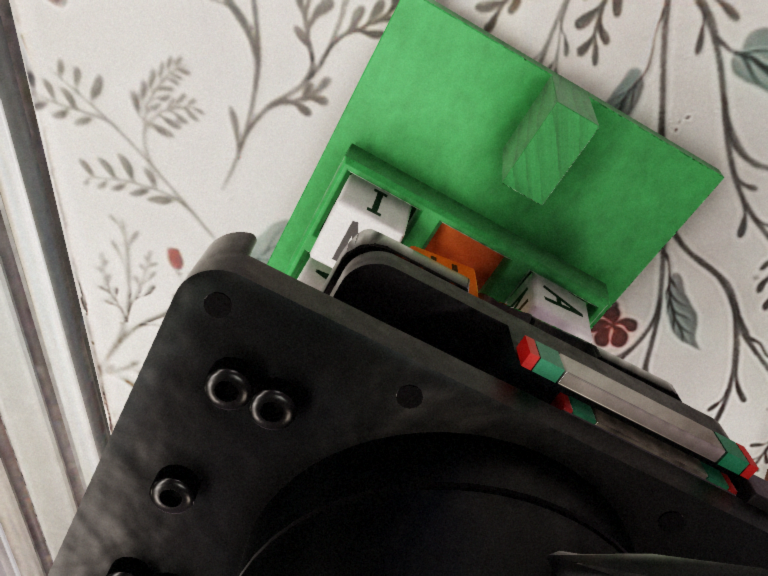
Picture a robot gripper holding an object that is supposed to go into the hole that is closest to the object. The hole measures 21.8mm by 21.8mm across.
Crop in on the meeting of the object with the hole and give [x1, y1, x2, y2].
[320, 110, 570, 360]
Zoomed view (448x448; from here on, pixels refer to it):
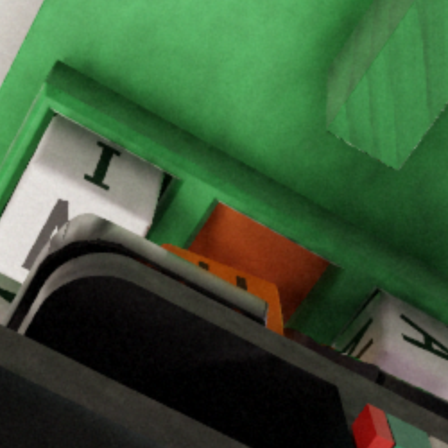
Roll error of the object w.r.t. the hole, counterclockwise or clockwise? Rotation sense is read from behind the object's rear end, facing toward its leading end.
Counterclockwise
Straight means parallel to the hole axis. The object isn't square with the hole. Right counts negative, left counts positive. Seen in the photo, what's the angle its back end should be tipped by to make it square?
5°
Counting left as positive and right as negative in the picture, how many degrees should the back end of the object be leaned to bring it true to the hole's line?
5°
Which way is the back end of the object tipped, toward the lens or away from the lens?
Toward the lens
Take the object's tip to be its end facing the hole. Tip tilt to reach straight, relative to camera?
6° toward the camera.
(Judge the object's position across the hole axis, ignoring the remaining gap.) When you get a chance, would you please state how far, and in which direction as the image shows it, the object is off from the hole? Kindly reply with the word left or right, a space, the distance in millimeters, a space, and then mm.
left 7 mm
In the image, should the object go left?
No
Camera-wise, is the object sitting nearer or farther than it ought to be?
farther
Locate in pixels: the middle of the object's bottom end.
(196, 314)
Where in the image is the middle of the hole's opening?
(242, 289)
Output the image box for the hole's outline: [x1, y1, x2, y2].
[145, 199, 343, 372]
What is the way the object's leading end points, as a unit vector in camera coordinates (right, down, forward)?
[0.05, -0.44, 0.90]
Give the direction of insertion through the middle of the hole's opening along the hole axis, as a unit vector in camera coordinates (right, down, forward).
[0.15, -0.51, 0.84]
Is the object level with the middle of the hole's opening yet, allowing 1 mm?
No
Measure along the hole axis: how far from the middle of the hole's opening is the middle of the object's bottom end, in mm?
8 mm
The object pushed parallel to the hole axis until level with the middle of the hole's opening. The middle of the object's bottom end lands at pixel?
(200, 290)
